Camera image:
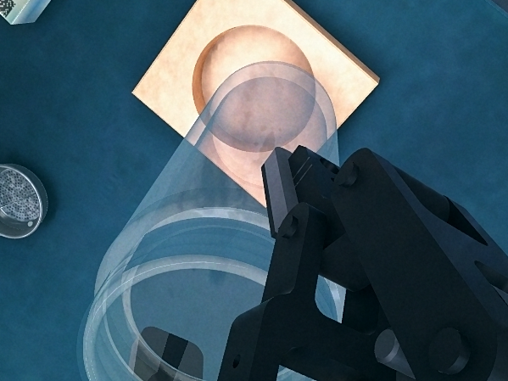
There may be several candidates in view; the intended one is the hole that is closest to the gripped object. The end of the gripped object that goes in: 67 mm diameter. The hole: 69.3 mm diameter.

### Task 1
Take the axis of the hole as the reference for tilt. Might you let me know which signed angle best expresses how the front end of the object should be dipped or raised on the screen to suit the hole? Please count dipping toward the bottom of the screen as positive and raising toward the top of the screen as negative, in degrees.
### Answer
+4°

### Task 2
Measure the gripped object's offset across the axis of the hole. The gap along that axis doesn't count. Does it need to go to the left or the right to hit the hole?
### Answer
left

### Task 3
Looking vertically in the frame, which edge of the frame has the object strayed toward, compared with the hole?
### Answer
The bottom edge

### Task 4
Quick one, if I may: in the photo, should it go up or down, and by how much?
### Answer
Up, 14 mm

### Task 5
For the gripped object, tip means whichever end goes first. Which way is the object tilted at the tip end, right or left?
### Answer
Left

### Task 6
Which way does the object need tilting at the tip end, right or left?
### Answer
Right

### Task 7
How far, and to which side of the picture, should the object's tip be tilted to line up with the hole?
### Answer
8° to the right
